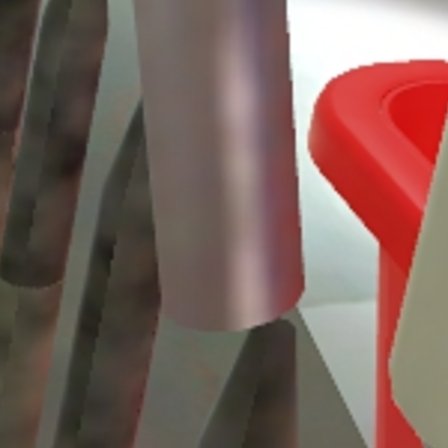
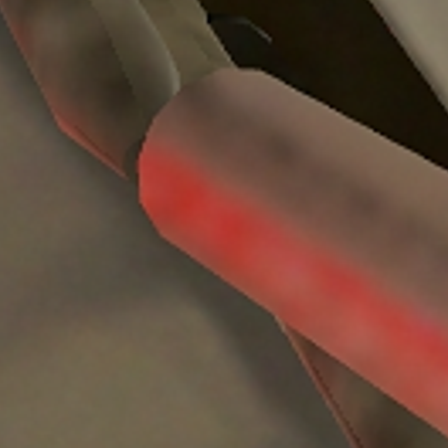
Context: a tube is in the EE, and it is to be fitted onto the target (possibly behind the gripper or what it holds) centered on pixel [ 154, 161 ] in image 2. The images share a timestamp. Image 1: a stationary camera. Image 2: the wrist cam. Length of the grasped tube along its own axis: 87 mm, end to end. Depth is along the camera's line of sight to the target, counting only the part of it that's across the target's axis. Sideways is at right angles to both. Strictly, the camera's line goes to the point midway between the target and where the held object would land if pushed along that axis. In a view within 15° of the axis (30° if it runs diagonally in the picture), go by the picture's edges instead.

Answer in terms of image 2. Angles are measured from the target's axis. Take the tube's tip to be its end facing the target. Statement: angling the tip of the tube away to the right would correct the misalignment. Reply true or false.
true
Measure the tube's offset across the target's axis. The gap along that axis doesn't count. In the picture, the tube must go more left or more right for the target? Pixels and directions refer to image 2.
More left
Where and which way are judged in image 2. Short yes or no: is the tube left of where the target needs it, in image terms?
No
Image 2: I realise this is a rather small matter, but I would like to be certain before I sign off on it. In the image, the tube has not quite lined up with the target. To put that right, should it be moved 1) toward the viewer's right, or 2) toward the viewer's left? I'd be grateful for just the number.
2
